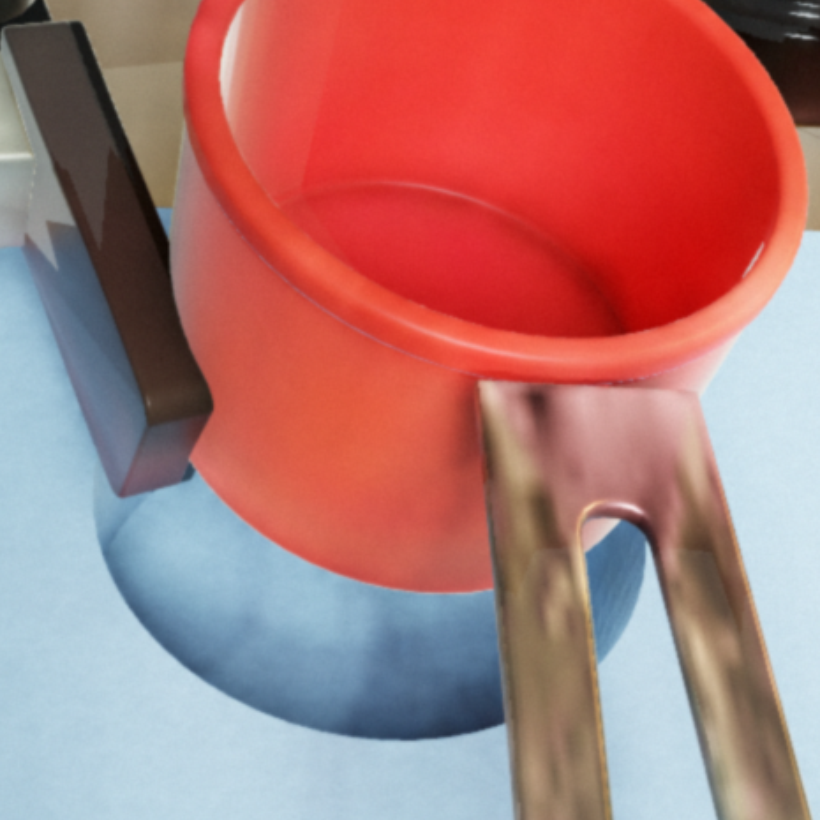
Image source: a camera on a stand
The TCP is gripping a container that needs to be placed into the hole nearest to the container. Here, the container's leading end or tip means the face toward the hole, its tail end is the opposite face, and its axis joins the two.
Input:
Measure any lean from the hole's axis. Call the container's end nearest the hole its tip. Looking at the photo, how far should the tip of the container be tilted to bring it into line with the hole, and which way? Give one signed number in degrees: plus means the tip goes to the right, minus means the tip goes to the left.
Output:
4°
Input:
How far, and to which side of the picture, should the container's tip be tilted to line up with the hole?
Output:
4° to the right
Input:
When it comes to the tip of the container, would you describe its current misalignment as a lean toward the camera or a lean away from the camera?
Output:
Away
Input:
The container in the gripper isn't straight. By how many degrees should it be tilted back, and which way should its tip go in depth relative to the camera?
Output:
7°, tip toward the camera
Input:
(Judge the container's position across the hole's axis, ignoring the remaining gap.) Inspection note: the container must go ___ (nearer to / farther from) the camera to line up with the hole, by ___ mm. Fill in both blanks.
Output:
Nearer to, 8.0 mm
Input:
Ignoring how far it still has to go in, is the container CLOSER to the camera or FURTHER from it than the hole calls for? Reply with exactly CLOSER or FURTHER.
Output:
FURTHER
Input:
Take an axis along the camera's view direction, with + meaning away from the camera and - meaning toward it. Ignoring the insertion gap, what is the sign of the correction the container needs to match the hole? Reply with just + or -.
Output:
-
